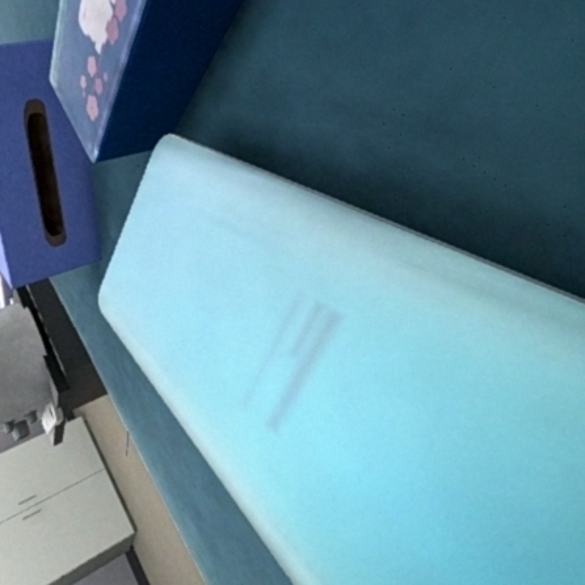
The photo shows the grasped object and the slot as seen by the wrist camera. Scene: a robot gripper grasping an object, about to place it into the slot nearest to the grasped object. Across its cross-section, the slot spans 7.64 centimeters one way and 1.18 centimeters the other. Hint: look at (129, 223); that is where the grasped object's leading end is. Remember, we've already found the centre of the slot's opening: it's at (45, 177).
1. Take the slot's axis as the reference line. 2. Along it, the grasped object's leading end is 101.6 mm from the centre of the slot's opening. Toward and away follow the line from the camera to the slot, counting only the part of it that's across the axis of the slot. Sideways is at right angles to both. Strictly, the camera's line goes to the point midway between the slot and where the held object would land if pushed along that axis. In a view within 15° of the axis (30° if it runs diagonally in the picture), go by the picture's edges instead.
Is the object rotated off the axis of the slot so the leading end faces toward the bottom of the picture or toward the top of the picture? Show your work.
Leading end at (129, 223)
50 mm back along its center line: (217, 297)
If it were straight, that would be at (223, 274)
The difference has a component of 22.3 px toward the bottom of the picture
At about 3.67 px/mm, that's 22.3 / 3.67 = 6.1 mm
Its back end leans asin(6.1 / 50) = 7° that way, so its leading end points toward the top of the picture
So: up
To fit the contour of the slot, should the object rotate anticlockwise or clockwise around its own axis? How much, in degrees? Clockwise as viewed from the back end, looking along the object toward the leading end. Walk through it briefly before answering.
Across its leading end, its midline runs from (100, 299) to (161, 138)
Matched to the slot, that would run from (132, 294) to (125, 137)
So it's rolled about 25° clockwise
So: anticlockwise, 25°
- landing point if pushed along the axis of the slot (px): (43, 176)
